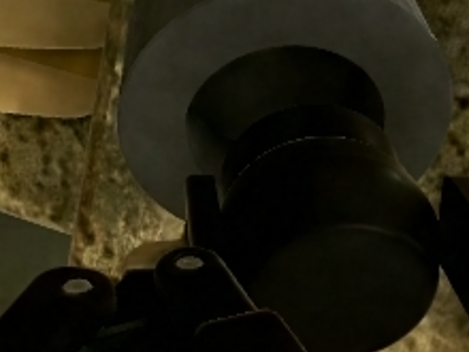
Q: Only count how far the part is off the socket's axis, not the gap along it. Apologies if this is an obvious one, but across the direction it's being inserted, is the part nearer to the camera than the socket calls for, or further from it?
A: further

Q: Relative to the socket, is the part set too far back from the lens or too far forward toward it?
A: Too far back from the lens, 4.2 mm.

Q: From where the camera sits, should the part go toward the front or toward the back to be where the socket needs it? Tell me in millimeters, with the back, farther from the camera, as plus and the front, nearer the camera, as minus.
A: -4.2 mm

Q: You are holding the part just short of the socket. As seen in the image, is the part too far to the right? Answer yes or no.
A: Yes

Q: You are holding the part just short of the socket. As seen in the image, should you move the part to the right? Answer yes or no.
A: No

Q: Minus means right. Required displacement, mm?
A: 4.0 mm

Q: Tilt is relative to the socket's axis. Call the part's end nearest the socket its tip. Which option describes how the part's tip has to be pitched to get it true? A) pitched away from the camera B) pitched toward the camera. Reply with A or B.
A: B

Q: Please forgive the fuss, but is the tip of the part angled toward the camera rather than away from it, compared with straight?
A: No

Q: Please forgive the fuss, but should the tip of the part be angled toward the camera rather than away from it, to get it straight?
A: Yes
